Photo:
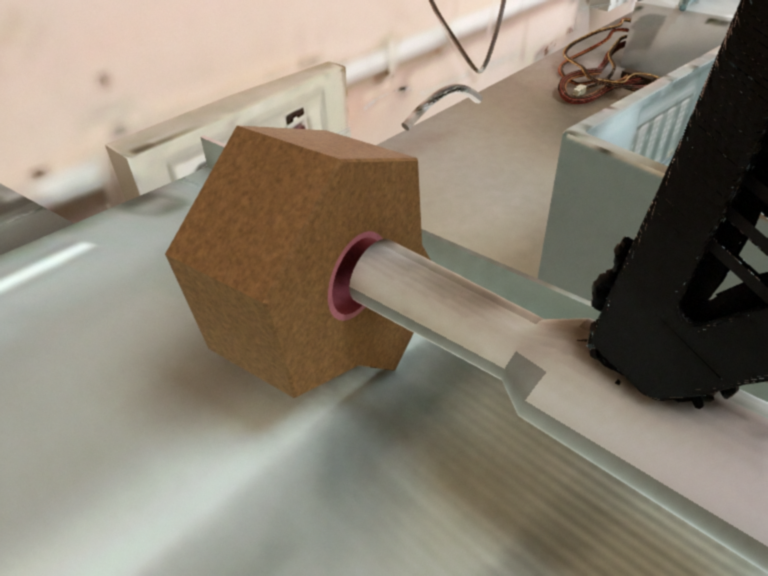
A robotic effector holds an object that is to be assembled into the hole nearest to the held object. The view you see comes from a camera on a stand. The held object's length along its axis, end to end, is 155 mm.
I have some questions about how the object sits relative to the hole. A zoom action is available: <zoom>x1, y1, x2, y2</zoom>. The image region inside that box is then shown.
<zoom>260, 130, 600, 470</zoom>
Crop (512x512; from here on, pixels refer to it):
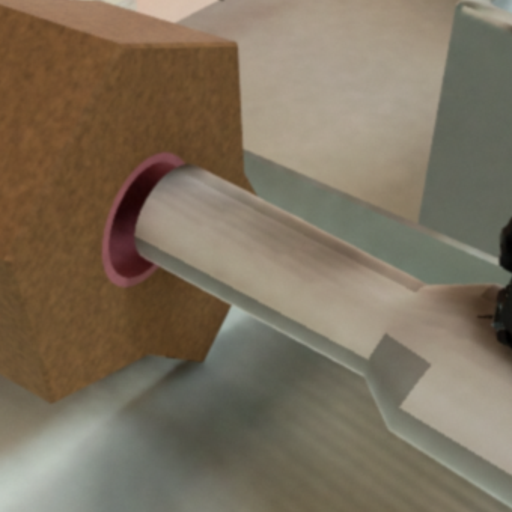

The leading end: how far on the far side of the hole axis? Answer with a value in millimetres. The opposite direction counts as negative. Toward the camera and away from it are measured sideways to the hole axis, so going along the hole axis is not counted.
0

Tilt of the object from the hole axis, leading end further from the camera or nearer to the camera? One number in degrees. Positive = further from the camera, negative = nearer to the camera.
1
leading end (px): [170, 210]
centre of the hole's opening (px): [149, 219]
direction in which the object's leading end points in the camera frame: [-0.77, -0.43, 0.46]
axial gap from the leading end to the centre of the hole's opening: 2 mm
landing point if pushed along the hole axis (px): [157, 205]
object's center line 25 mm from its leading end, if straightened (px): [315, 272]
